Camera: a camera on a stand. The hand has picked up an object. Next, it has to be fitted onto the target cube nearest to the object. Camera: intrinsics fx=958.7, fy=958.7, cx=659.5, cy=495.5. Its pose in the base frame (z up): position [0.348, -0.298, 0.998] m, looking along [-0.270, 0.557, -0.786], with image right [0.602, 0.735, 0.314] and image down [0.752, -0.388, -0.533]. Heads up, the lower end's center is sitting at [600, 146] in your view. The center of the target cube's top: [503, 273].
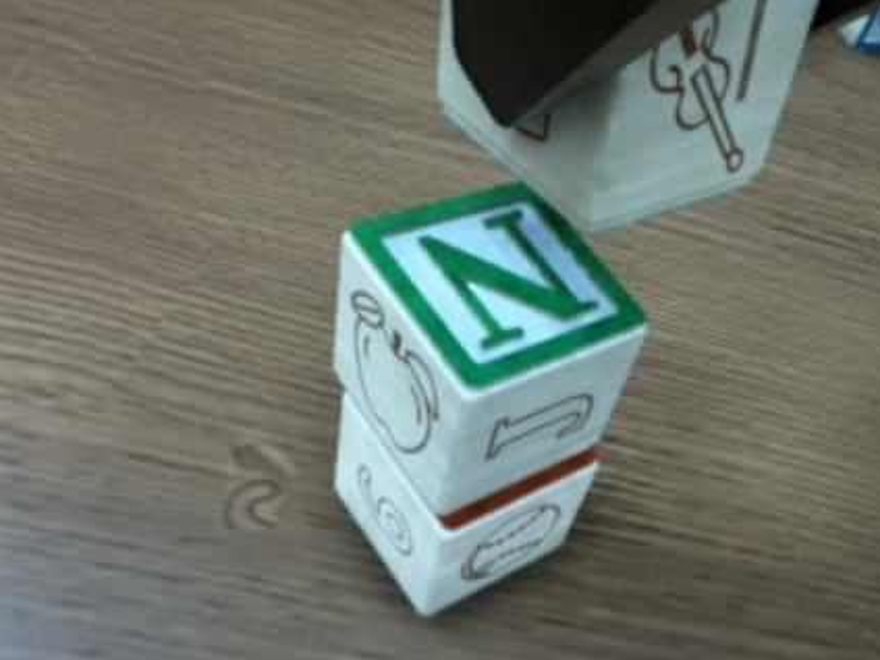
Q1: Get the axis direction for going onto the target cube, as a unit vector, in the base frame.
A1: [0.00, 0.00, -1.00]
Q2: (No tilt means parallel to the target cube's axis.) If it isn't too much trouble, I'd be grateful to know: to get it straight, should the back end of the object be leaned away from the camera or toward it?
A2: Toward
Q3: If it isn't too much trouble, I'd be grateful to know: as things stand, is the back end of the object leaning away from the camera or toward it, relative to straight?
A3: Away
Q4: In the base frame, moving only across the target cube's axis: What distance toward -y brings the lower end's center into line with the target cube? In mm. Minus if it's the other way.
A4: +13
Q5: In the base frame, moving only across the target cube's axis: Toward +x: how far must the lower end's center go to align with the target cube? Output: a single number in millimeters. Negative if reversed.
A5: +3
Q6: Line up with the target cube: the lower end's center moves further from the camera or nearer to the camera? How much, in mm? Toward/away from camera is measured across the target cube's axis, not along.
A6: nearer, 11 mm
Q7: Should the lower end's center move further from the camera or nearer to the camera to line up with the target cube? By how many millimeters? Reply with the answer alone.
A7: nearer, 11 mm
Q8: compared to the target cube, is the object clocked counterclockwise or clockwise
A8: counterclockwise
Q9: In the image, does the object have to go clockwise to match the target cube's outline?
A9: Yes.
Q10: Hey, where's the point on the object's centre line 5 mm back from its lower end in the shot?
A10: [607, 109]
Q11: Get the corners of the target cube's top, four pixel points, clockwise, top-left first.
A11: [343, 224], [530, 177], [652, 319], [470, 390]
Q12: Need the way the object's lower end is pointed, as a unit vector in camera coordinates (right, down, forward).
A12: [-0.23, 0.65, 0.73]
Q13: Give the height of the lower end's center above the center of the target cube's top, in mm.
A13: 15 mm
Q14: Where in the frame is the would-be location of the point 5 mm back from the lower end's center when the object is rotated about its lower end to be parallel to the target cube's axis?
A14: [610, 113]
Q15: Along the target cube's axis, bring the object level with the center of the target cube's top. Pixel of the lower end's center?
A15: [571, 236]
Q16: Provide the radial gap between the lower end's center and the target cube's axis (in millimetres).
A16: 13 mm
